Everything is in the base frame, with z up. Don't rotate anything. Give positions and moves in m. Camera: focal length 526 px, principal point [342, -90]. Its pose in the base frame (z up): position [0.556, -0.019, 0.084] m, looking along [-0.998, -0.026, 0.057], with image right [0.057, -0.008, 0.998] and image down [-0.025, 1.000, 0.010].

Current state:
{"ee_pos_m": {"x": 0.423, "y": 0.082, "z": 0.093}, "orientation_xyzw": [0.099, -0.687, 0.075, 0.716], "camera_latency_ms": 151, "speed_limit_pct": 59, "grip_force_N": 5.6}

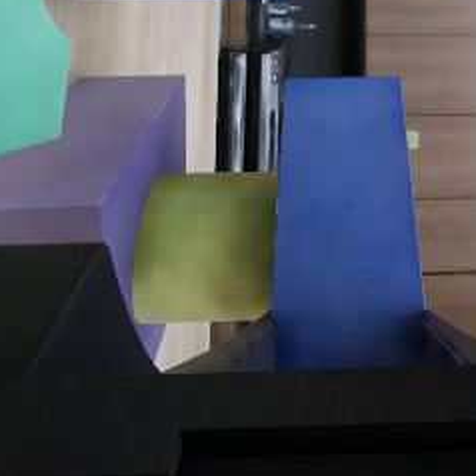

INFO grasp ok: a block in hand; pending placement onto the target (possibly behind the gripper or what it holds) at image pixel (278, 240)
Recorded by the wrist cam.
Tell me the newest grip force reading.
5.6 N
